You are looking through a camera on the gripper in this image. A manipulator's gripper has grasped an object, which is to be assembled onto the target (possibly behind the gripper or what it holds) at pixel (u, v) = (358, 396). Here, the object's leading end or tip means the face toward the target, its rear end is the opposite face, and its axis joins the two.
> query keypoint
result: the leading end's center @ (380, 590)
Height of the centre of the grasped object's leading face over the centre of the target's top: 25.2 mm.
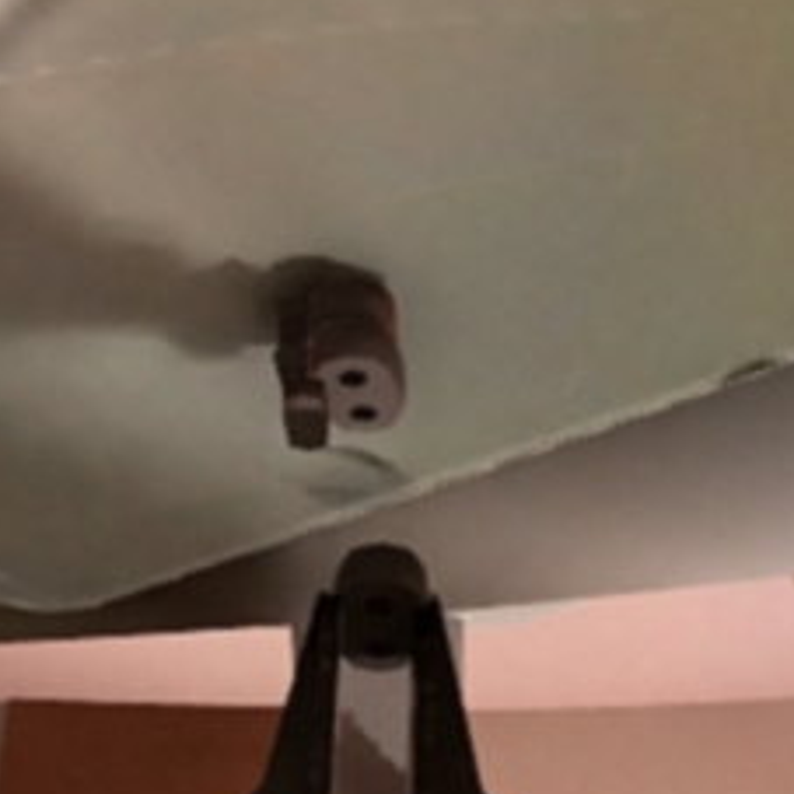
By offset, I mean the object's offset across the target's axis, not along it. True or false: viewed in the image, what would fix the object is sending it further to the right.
False
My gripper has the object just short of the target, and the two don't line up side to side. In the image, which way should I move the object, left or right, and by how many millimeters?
Left, 3.4 mm
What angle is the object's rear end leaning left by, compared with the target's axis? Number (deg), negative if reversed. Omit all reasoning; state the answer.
+1.2
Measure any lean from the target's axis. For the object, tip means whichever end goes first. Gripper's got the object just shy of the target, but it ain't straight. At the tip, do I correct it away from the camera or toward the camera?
Toward
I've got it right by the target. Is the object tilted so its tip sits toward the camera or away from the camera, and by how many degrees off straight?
Tip away from the camera, 19.7°
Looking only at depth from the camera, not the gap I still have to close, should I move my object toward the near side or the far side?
Toward the near side.
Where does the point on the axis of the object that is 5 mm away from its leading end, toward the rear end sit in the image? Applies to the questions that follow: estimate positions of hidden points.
(379, 616)
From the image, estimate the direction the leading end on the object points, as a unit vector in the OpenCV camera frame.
[0.07, -0.67, 0.74]
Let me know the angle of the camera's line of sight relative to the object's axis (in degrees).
46.7 degrees
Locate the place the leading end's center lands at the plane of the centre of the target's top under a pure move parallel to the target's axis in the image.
(380, 441)
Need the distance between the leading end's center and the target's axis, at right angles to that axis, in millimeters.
12.6 mm
